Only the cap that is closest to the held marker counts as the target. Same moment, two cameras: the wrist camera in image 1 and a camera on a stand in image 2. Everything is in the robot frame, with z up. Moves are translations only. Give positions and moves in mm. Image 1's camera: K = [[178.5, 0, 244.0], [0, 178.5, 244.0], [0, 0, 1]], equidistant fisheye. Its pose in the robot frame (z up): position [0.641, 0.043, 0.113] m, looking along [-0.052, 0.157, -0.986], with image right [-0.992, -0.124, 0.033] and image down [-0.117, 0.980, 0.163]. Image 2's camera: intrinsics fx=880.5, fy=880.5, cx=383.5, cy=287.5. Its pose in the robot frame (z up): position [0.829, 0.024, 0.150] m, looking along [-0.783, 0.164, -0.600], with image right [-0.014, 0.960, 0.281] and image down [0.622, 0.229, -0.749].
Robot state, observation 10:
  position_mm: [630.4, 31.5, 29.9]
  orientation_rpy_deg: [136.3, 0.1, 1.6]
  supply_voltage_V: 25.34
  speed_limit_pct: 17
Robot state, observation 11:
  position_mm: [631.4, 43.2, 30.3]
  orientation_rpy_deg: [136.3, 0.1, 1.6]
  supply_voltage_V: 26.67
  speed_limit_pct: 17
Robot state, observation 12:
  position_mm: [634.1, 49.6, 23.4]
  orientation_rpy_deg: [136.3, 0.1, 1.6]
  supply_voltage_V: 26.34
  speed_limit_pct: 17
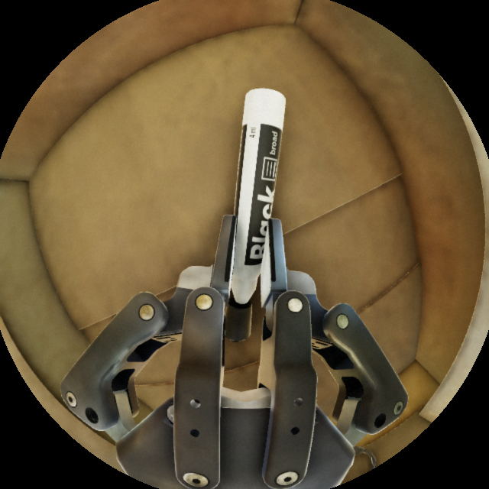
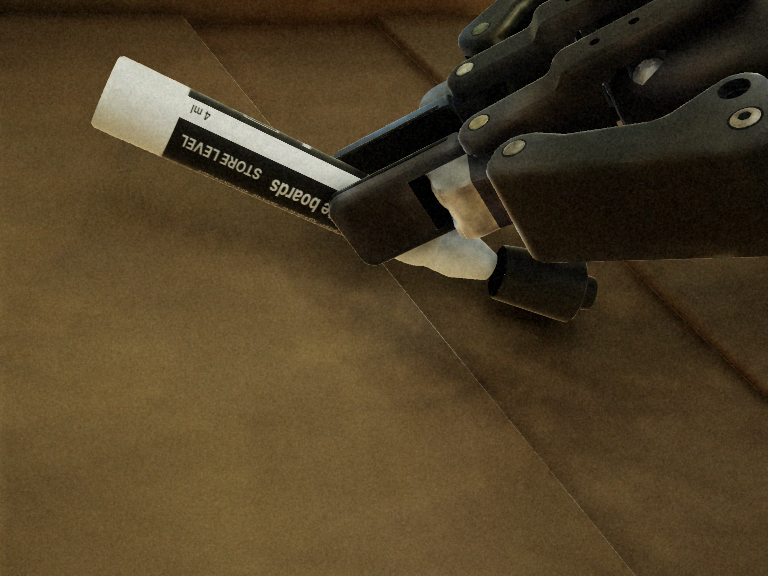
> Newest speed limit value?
17%
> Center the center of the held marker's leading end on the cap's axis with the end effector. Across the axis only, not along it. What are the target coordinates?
[635.0, 49.6, 23.1]
